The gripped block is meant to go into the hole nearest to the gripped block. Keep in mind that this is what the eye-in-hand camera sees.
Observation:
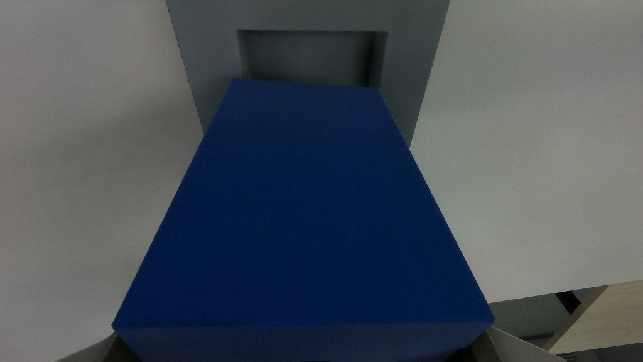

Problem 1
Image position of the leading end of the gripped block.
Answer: x=303, y=144
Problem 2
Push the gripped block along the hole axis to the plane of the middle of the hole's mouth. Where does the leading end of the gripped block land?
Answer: x=302, y=116
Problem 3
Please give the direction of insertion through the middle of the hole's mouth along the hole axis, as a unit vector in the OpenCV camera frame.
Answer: [-0.06, -0.65, 0.75]
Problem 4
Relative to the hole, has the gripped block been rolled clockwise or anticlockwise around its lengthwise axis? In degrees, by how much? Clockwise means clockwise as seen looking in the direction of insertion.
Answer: Clockwise, 4°
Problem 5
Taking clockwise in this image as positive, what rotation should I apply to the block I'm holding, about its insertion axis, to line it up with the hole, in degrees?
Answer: -4°
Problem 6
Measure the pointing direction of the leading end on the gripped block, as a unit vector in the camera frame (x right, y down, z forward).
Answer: [-0.05, -0.65, 0.75]
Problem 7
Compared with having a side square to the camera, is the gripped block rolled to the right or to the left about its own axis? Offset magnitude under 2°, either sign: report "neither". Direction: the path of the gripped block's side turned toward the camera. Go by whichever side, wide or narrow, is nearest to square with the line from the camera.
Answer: Right
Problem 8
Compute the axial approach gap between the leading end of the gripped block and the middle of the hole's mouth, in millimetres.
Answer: 20.9 mm
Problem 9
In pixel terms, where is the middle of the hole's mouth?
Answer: x=312, y=102
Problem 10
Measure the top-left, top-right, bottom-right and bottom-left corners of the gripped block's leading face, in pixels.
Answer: x=231, y=77, x=379, y=87, x=354, y=192, x=244, y=189
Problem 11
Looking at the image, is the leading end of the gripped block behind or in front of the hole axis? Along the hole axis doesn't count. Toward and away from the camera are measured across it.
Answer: Behind
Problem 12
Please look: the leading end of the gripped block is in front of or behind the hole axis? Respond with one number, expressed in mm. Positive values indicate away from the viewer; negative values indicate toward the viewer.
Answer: +5.8
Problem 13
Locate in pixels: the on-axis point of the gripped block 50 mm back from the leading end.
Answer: x=304, y=272
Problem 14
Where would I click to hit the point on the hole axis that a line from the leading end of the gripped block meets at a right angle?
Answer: x=315, y=129
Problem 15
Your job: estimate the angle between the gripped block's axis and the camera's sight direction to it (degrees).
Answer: 34°
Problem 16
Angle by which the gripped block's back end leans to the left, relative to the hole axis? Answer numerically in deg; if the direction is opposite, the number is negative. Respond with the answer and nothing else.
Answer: 0
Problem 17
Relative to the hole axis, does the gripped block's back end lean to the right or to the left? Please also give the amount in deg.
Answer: 0°
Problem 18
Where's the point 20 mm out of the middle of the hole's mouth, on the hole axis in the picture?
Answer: x=315, y=128
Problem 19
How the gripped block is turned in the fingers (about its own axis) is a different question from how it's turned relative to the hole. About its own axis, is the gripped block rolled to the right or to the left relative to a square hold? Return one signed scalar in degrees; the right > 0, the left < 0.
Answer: +2
